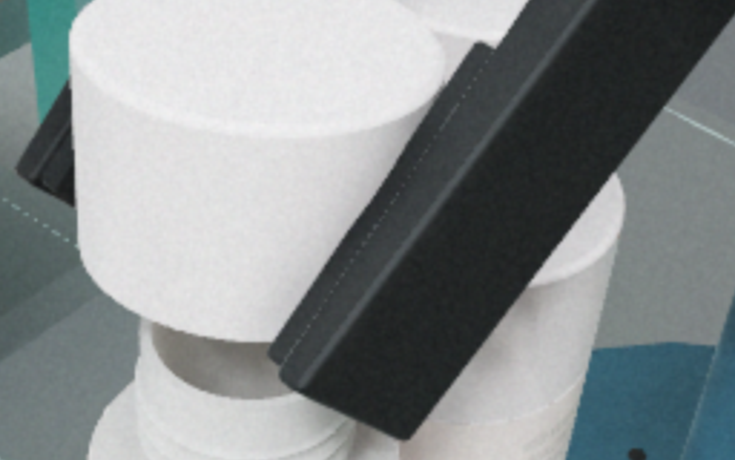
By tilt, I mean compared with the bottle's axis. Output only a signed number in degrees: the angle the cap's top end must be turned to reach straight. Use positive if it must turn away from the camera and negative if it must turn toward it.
-9

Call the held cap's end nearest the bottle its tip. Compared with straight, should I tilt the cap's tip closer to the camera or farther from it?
Farther from the camera.

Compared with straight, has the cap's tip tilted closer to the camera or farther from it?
Closer to the camera.

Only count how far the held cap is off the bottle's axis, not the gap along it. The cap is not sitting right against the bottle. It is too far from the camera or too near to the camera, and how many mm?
Too far from the camera, by 4.9 mm.

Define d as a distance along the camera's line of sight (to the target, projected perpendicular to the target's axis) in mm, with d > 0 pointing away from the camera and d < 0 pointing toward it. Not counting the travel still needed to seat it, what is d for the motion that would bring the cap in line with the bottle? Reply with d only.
-4.9

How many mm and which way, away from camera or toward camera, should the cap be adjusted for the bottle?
4.9 mm toward the camera.
